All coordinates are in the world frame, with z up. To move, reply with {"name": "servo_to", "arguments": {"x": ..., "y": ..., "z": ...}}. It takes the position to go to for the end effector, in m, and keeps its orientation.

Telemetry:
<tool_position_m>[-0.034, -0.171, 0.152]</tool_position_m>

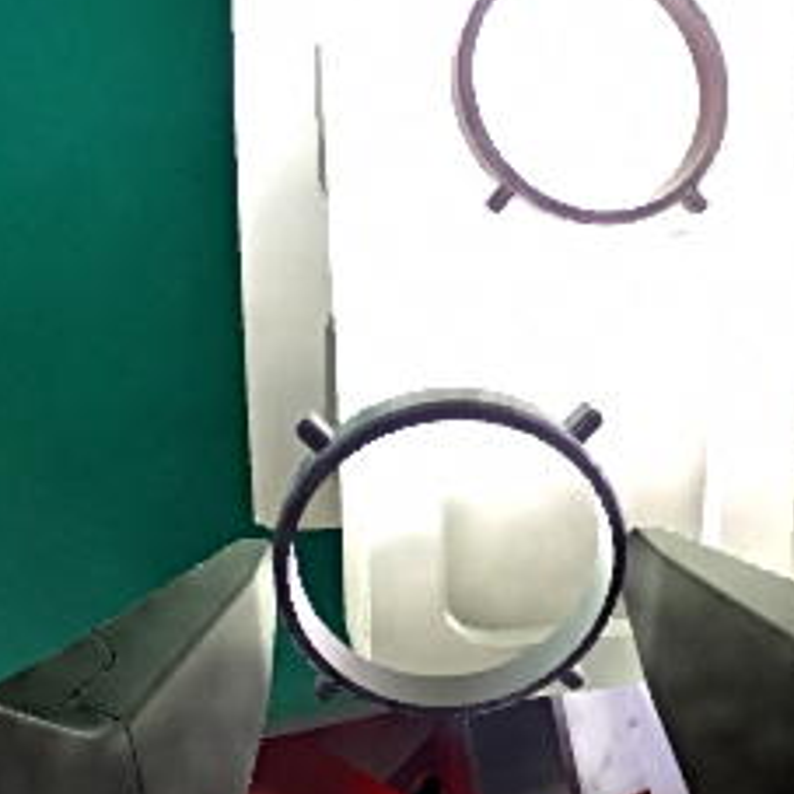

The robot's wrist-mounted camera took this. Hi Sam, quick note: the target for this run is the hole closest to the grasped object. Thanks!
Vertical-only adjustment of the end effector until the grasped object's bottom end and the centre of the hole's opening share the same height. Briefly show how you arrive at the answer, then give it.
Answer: Now at [-0.034, -0.171, 0.152]
Move by [0.000, 0.000, -0.022]
x: -0.034 + 0.000 = -0.034
y: -0.171 + 0.000 = -0.171
z: 0.152 - 0.022 = 0.130
Answer: {"name": "servo_to", "arguments": {"x": -0.034, "y": -0.171, "z": 0.130}}
